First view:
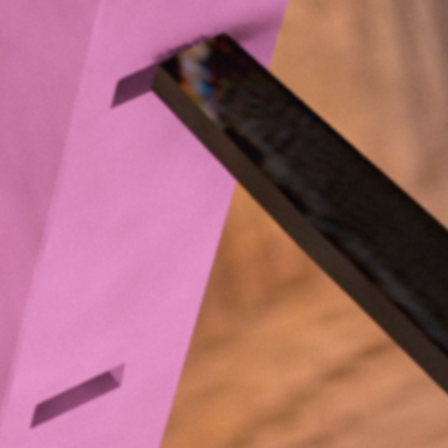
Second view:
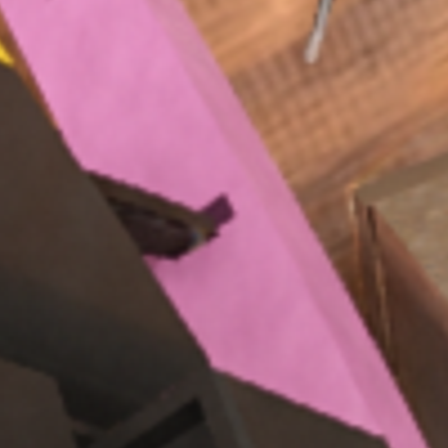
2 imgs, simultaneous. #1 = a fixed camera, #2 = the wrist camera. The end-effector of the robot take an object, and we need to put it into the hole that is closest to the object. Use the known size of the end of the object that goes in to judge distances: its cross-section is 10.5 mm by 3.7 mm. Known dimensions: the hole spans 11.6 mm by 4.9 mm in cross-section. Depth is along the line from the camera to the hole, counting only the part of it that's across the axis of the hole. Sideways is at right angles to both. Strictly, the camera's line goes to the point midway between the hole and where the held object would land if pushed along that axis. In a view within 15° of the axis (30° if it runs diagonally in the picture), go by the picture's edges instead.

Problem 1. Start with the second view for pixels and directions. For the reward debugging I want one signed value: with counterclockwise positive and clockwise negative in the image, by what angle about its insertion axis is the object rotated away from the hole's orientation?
-8°

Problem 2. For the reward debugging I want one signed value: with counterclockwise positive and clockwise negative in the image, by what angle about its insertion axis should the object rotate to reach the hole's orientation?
8°

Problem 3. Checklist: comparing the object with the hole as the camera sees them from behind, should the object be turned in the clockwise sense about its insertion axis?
No

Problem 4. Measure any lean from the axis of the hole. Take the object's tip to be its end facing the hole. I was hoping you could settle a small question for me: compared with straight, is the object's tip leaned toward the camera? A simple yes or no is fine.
Yes

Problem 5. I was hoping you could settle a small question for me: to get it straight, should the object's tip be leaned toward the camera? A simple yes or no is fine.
No

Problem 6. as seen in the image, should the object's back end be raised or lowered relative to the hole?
it should be raised.

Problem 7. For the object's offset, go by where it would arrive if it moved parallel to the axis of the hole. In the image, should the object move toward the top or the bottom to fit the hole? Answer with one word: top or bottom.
top
